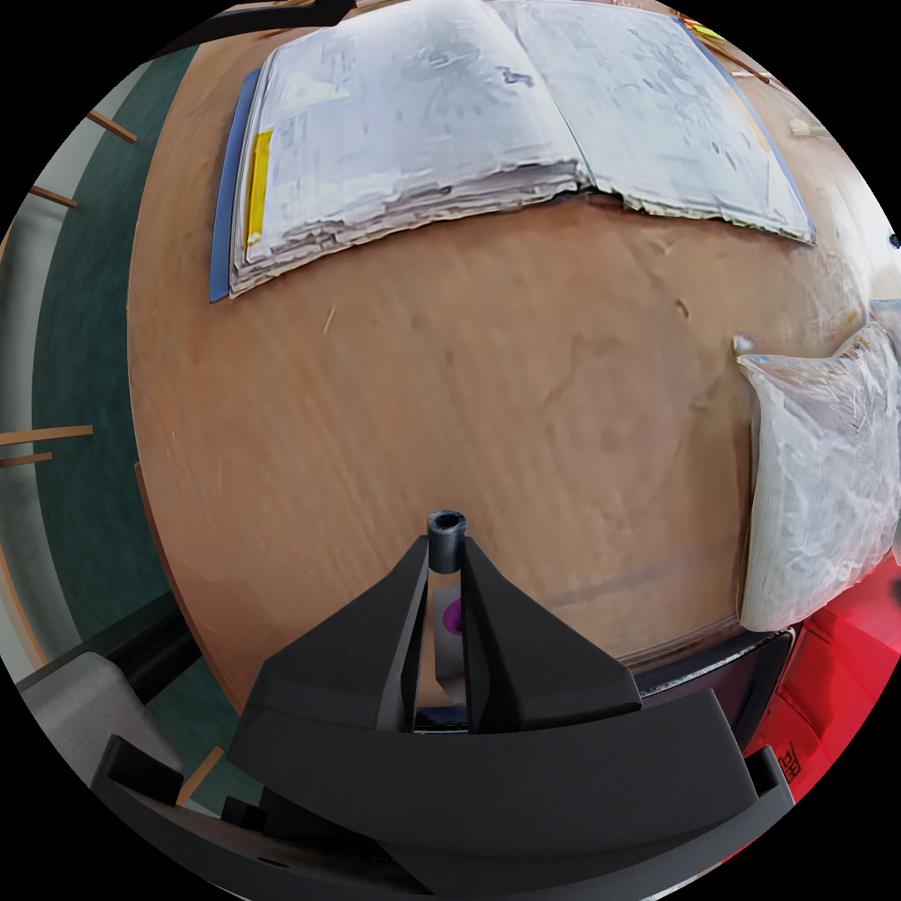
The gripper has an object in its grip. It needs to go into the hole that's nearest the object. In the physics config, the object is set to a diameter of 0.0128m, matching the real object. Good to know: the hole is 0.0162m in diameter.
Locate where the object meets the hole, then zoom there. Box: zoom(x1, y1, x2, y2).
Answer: zoom(350, 490, 520, 660)
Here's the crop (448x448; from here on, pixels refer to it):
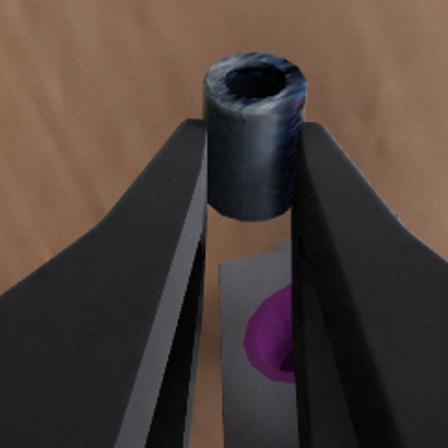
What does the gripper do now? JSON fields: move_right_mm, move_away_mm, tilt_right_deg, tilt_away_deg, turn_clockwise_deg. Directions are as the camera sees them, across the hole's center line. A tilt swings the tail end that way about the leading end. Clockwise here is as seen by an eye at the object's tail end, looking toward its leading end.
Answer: {"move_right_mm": 0.2, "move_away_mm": -6.6, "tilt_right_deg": -18, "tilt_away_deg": 7, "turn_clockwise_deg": 0}
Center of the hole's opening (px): (310, 328)
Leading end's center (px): (250, 190)
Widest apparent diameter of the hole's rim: 113 px
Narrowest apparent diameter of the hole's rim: 82 px
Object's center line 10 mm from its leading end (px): (253, 133)
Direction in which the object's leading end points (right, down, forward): [-0.04, 0.91, 0.41]
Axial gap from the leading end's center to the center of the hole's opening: 23 mm
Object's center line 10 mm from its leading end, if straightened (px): (227, 134)
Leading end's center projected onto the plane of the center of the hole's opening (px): (296, 299)
